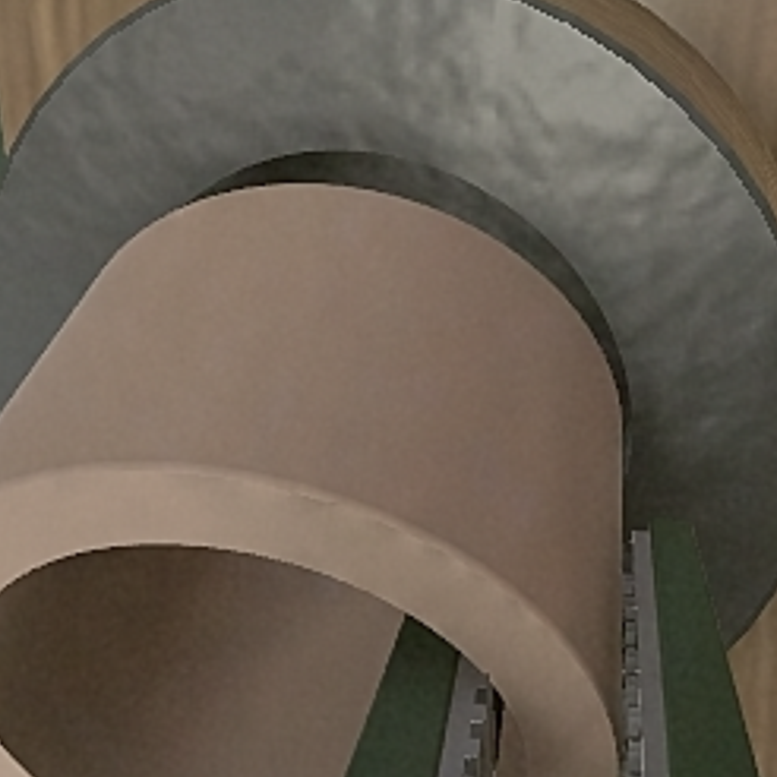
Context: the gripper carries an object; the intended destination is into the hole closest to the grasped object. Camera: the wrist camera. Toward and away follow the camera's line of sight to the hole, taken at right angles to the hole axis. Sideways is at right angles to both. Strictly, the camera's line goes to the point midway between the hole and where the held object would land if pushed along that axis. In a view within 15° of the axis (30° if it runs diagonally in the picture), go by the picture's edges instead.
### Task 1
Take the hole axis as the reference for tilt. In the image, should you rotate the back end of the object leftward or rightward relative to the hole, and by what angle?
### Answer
Leftward, 12°
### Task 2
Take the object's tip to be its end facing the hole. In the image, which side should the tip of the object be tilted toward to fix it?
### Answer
Right
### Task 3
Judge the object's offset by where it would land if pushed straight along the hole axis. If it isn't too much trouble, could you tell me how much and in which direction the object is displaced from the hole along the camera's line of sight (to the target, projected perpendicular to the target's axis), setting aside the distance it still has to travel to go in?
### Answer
3.5 mm toward the camera
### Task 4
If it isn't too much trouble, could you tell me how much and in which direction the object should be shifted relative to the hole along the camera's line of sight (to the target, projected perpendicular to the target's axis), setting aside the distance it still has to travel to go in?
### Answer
3.5 mm away from the camera
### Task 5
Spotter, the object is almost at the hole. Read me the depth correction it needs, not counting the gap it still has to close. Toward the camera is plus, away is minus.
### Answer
-3.5 mm
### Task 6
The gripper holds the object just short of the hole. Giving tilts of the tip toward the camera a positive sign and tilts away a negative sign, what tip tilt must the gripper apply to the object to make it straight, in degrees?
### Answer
-8°
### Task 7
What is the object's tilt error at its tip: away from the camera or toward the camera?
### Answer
The tip is off by 8° toward the camera.
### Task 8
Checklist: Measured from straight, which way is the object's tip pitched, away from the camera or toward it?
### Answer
The tip is pitched 8° toward the camera.
